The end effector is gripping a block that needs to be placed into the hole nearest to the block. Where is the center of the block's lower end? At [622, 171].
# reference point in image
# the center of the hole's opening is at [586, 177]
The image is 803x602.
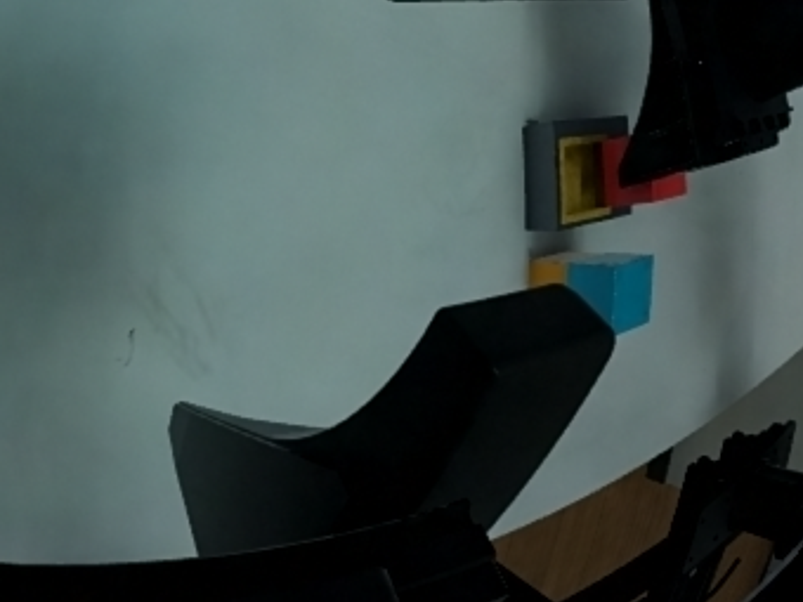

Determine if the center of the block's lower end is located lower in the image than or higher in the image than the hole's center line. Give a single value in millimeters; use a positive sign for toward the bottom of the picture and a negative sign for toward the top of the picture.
-2

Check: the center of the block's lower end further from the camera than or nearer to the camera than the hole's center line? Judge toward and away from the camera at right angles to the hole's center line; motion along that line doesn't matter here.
further

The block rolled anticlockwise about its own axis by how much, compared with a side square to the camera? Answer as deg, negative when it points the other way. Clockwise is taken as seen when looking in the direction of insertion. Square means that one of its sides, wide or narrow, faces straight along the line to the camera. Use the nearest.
0.3

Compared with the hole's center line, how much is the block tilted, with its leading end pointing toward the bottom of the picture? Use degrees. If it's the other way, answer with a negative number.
2.5

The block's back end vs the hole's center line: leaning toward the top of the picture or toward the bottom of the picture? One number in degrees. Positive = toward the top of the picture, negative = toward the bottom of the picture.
2.5
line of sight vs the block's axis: 51.0°
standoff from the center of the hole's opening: 15 mm
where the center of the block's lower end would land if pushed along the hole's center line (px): [605, 172]
